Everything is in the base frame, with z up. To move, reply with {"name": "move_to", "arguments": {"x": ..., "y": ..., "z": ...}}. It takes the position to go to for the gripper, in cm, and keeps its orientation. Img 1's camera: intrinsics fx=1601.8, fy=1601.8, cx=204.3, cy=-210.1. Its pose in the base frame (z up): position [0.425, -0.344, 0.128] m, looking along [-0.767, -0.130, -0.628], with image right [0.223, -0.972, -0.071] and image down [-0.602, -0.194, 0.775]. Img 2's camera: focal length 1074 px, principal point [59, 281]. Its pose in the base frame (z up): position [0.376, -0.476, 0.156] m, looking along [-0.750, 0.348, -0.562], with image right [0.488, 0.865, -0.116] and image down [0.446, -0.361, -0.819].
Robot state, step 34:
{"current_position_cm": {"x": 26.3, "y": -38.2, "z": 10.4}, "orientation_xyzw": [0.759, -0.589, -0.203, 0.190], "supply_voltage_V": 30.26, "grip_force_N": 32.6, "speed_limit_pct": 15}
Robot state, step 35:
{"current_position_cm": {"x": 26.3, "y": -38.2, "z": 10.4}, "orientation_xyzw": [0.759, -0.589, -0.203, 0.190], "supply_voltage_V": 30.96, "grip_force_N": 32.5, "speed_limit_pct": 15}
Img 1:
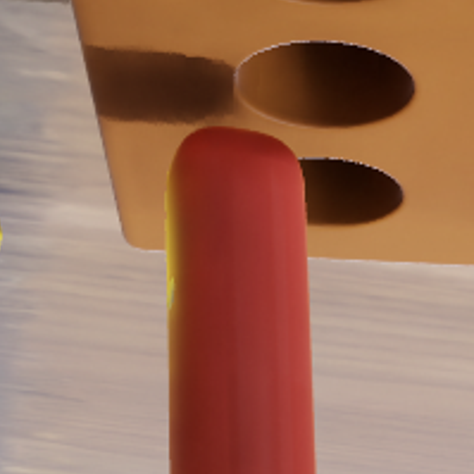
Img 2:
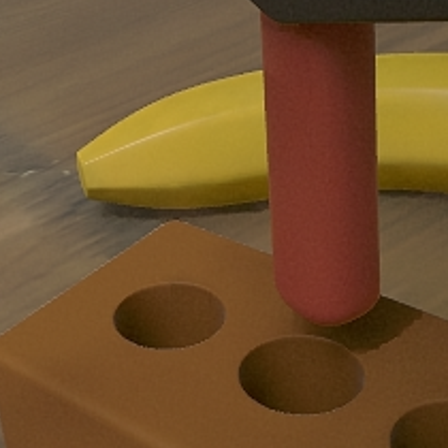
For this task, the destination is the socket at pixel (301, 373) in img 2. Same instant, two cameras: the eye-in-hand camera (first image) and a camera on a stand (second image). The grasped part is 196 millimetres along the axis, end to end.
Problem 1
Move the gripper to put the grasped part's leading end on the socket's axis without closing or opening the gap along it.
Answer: {"name": "move_to", "arguments": {"x": 26.7, "y": -39.1, "z": 10.4}}
